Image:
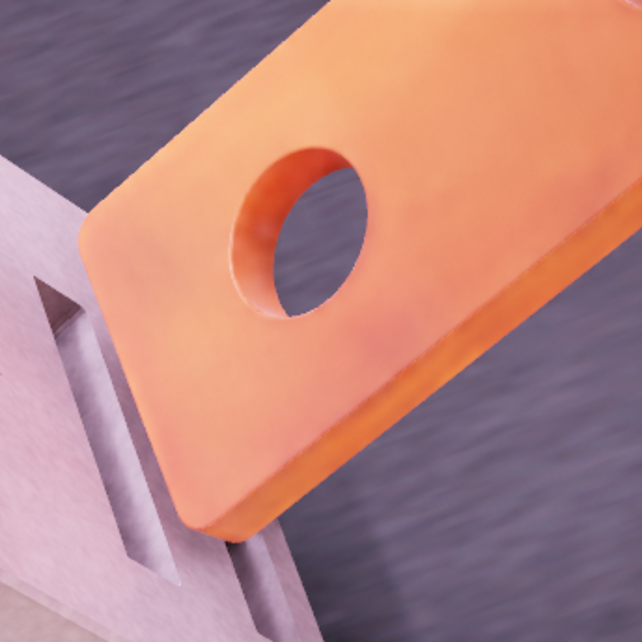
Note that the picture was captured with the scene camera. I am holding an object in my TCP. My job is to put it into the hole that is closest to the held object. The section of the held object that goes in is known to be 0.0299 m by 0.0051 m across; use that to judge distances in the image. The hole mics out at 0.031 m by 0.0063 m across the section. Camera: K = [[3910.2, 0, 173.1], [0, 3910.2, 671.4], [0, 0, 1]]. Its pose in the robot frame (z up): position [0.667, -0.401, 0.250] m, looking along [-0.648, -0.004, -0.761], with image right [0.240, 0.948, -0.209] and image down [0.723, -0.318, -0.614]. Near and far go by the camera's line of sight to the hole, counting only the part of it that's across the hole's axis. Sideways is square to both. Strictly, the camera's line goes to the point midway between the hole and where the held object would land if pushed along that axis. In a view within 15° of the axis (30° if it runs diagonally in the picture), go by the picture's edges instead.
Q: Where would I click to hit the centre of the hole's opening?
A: (105, 427)

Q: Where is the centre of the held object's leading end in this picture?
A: (148, 391)

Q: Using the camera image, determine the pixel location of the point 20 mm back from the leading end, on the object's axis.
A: (337, 233)

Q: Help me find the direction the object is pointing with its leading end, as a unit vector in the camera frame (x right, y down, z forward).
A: [-0.69, 0.54, 0.48]

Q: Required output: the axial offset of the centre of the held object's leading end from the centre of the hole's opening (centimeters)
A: 0.4

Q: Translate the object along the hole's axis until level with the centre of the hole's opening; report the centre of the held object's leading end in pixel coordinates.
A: (106, 427)

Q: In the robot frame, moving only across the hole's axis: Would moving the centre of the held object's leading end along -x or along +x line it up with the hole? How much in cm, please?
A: 0.0 cm

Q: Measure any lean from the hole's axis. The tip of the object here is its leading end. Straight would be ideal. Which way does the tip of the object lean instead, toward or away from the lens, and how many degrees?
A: Away from the lens, 6.0°

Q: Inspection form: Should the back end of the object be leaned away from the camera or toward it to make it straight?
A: The back end should be leaned 6.0° away from the camera.

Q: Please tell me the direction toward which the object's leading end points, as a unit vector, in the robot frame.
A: [-0.09, -0.83, -0.55]

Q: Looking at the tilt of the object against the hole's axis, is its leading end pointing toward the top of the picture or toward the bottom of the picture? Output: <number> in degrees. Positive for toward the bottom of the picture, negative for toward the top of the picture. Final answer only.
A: -0.6

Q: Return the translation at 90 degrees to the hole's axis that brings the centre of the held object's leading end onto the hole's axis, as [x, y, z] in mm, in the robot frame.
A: [0.1, 0.0, 0.1]

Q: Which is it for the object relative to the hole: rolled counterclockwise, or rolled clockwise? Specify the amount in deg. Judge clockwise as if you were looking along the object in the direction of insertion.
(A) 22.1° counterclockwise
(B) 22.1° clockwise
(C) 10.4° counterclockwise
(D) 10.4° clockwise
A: C

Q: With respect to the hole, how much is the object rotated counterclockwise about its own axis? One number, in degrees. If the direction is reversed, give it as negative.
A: 10.4

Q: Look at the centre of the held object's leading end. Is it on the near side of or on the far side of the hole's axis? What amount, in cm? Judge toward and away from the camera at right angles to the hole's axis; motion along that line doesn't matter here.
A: 0.0 cm

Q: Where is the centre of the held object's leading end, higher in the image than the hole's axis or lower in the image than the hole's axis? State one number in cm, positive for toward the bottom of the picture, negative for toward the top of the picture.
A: 0.0
